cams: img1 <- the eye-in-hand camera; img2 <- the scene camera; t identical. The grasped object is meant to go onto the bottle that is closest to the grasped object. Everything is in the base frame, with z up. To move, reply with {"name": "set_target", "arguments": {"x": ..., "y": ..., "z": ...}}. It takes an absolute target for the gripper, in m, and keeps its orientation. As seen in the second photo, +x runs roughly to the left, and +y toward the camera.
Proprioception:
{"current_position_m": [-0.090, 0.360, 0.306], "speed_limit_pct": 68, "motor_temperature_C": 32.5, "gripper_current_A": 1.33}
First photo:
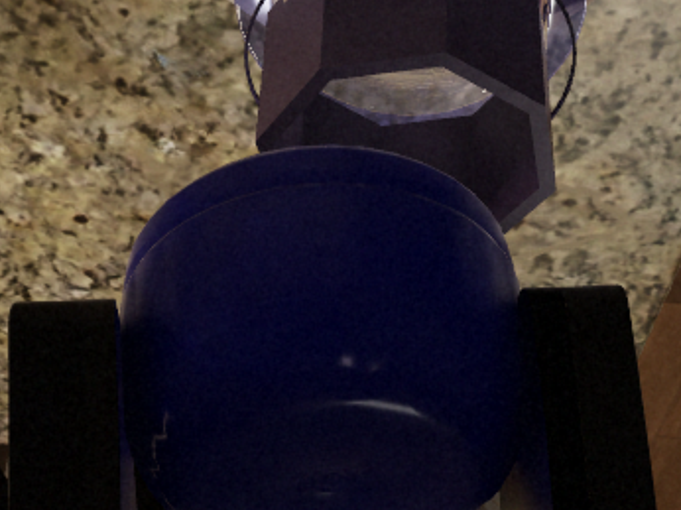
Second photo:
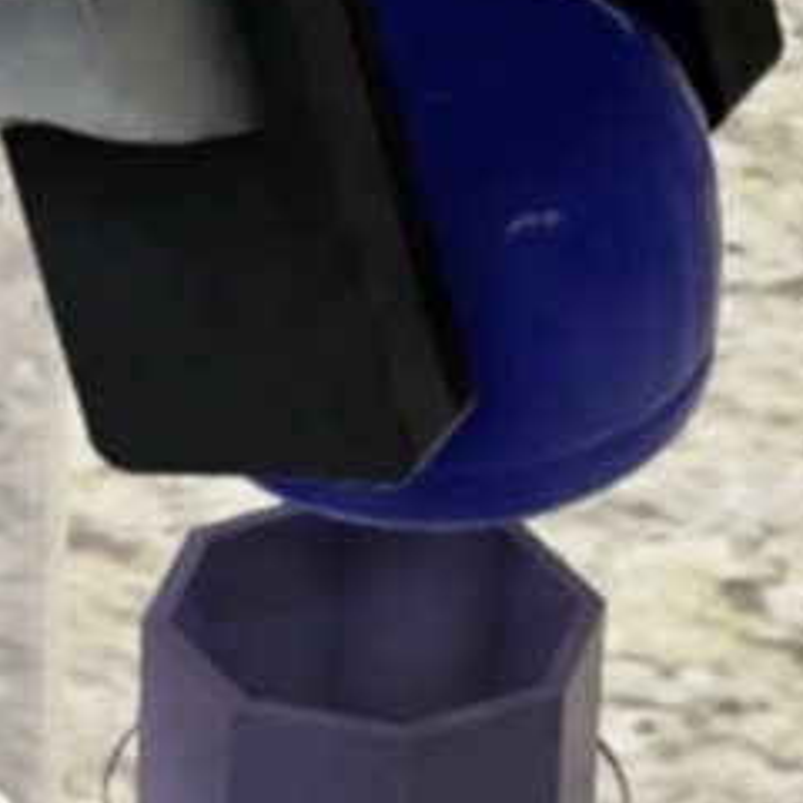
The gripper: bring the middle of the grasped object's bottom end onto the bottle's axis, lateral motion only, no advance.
{"name": "set_target", "arguments": {"x": -0.087, "y": 0.367, "z": 0.306}}
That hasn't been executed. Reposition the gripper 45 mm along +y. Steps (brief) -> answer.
Now at [-0.090, 0.360, 0.306]
Move by [0.000, 0.045, 0.000]
x: -0.090 + 0.000 = -0.090
y: 0.360 + 0.045 = 0.405
z: 0.306 + 0.000 = 0.306
So: {"name": "set_target", "arguments": {"x": -0.090, "y": 0.405, "z": 0.306}}
